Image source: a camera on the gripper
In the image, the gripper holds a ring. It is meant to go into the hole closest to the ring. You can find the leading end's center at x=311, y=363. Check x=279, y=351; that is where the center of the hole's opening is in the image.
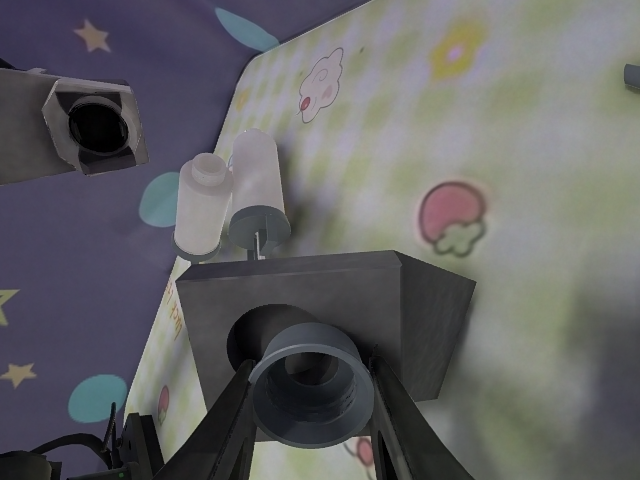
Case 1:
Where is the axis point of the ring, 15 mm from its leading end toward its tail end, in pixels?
x=310, y=399

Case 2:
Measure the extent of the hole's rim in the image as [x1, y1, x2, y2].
[226, 303, 332, 393]

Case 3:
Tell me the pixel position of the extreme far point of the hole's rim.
x=275, y=393

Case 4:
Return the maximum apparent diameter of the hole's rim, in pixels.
106 px

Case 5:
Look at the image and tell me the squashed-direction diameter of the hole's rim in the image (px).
89 px

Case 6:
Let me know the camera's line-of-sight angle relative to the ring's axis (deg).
39°

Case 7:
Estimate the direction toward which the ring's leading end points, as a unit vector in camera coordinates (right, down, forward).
[0.00, -0.30, 0.95]

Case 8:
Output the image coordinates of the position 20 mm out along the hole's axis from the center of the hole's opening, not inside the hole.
x=269, y=400

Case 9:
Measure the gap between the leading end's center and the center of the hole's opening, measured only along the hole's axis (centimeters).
0.1 cm

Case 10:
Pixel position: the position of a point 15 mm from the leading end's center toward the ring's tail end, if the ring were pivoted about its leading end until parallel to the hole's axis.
x=310, y=400

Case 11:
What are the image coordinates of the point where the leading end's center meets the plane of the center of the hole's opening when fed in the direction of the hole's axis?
x=312, y=360

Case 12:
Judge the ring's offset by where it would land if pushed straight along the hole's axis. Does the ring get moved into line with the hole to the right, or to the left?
left

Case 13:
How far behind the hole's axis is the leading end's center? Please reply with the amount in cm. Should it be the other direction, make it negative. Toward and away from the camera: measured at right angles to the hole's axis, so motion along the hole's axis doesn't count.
0.2

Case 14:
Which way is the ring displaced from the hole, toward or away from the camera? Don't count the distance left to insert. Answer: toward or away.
away
